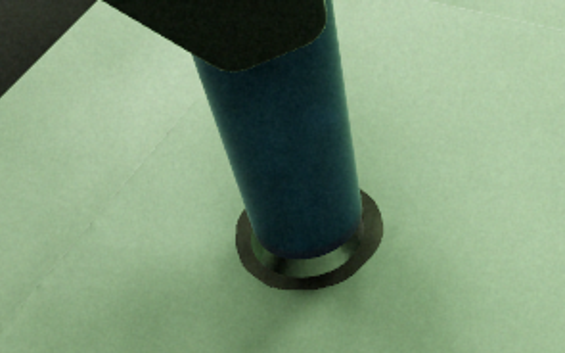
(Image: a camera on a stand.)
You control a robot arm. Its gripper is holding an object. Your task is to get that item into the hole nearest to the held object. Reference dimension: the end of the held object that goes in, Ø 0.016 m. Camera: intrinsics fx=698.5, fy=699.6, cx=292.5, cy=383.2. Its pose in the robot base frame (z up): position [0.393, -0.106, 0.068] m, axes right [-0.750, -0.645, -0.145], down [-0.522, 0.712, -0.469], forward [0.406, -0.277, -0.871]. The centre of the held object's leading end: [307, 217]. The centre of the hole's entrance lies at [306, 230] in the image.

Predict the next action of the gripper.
It's lined up and straight, so push it straight in.
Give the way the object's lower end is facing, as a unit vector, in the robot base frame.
[-0.03, -0.02, -1.00]
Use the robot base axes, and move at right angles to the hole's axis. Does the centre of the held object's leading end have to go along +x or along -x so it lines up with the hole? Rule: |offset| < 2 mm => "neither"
neither
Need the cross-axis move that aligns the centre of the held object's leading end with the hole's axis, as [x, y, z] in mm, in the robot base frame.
[0.6, 0.1, 0.0]
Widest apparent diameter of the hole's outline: 115 px
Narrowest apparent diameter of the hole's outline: 88 px
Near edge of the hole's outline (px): [315, 276]
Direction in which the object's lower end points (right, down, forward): [0.18, 0.47, 0.86]
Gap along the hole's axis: 3.1 mm
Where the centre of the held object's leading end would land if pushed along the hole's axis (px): [309, 231]
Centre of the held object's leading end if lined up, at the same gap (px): [303, 216]
